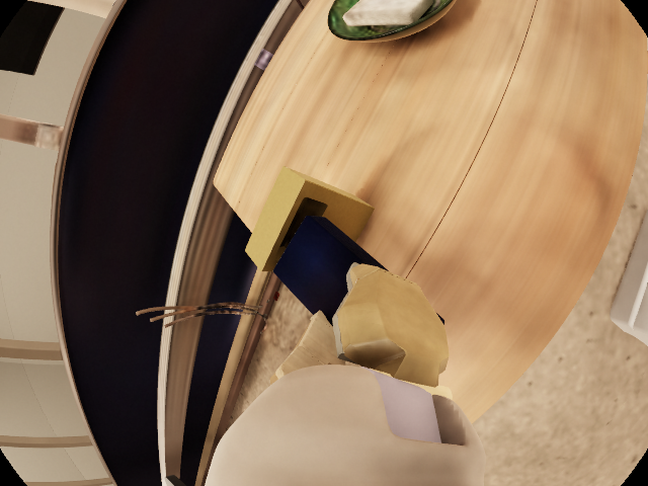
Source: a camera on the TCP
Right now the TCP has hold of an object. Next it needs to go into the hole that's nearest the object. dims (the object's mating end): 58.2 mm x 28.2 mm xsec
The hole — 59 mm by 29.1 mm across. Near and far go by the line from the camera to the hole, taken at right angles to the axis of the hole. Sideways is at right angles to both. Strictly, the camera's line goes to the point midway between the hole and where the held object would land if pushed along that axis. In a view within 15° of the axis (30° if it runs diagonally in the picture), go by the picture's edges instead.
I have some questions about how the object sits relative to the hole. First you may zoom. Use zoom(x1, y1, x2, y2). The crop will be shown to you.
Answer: zoom(210, 140, 380, 310)
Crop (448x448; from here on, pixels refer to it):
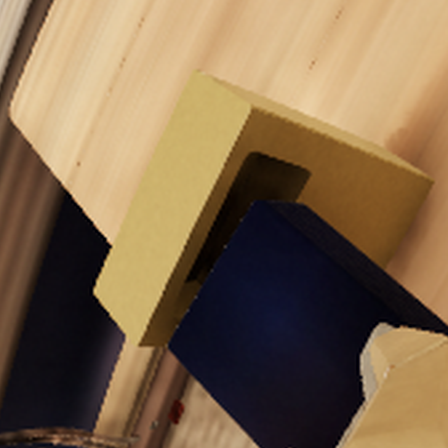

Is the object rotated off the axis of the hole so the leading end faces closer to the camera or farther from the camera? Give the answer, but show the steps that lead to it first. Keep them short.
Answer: If it were straight, the object would be seen about 50° from end-on
It's seen about 64° from end-on
Its tail end leans 64 - 50 = 14° farther from the camera, so its leading end points closer to the camera
So: Closer

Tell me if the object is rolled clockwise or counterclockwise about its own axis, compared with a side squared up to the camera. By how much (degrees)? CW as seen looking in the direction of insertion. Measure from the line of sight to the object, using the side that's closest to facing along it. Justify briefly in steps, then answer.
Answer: Across its leading end, its midline runs from (189,341) to (278,197)
Square to the camera, that would run from (168,339) to (295,207)
So it's rolled about 26° counterclockwise
So: 26° counterclockwise

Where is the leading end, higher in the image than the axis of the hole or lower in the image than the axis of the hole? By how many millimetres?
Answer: 8.8 mm lower

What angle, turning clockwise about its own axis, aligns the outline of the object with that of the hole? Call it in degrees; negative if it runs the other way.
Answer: 1

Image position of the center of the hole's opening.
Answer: (240,243)

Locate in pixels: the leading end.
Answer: (231,273)

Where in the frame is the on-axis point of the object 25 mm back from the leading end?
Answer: (286,325)

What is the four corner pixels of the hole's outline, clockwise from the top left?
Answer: (249,149), (313,170), (233,322), (167,317)

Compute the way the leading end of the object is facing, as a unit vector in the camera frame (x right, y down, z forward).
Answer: [-0.69, -0.62, 0.37]

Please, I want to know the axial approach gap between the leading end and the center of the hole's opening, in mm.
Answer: 5.3

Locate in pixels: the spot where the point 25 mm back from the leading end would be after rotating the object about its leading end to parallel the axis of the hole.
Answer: (279,318)

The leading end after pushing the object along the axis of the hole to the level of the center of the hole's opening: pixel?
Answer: (222,264)

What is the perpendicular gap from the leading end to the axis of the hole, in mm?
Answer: 8.8
